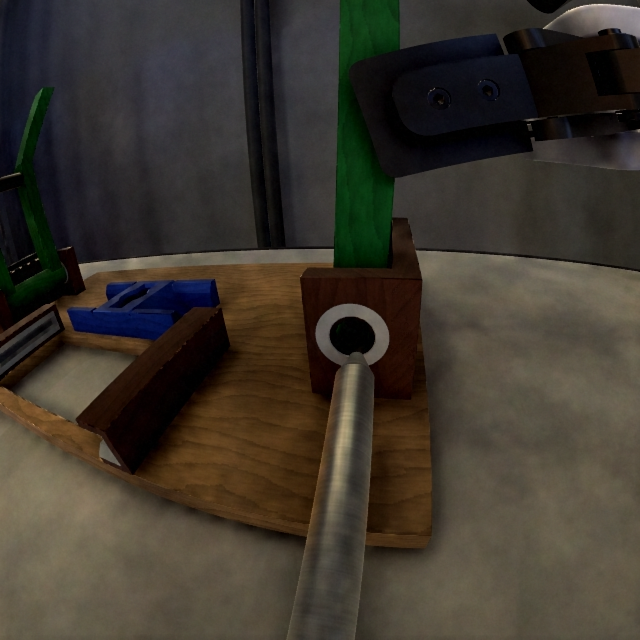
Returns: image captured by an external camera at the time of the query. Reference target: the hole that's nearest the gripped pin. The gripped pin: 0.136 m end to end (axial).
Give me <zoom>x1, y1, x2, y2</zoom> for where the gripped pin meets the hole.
<zoom>280, 260, 460, 440</zoom>
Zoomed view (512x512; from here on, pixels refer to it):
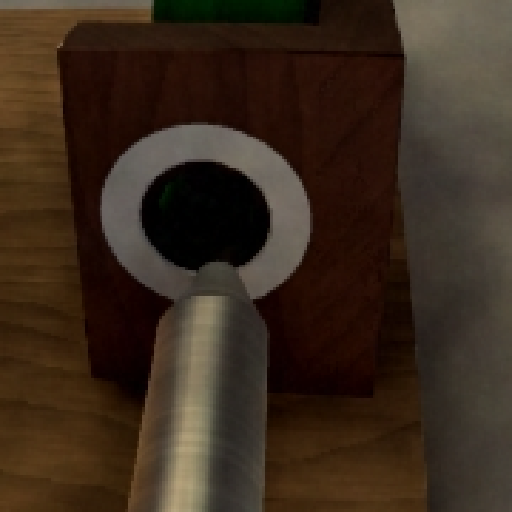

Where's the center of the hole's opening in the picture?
[204, 219]

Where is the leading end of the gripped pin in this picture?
[218, 275]

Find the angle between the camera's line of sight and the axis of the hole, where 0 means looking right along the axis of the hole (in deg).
32.5°

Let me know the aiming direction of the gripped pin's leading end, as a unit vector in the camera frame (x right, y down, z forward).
[0.15, -0.54, 0.83]

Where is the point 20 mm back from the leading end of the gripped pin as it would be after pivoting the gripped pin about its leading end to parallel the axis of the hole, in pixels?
[185, 438]

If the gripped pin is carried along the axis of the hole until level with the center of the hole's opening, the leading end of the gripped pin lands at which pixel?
[231, 208]

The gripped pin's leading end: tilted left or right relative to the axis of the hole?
left

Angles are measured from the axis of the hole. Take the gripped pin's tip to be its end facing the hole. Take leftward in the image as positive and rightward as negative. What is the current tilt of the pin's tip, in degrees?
3.8°

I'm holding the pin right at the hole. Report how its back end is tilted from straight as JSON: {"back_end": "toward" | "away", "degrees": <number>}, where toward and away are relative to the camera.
{"back_end": "away", "degrees": 3.6}

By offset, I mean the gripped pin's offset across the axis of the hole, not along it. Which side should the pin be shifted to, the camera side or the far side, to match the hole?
The far side, 2 mm.

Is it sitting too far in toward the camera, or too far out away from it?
Too far in toward the camera

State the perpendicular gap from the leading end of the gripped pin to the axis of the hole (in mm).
3 mm
